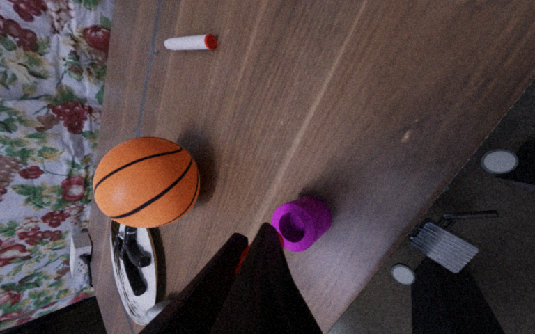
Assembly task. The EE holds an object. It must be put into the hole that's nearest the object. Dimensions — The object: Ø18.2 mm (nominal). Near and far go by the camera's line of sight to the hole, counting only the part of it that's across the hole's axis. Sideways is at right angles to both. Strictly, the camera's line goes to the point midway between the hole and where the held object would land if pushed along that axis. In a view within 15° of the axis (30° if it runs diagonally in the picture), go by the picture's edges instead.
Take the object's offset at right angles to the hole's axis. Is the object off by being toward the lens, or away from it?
Away from the lens, 2.2 mm.
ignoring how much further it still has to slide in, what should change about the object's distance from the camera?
make it closer
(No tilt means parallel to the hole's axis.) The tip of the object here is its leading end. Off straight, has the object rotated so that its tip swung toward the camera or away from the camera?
Away from the camera
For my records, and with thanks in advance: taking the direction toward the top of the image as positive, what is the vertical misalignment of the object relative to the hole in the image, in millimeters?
-1.7 mm
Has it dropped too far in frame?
Yes
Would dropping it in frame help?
No
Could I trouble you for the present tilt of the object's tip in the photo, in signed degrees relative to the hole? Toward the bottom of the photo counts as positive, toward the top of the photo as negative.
-10°
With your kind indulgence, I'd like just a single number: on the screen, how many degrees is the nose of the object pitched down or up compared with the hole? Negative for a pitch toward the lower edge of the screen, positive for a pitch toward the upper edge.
+10°
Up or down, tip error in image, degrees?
Up 10°
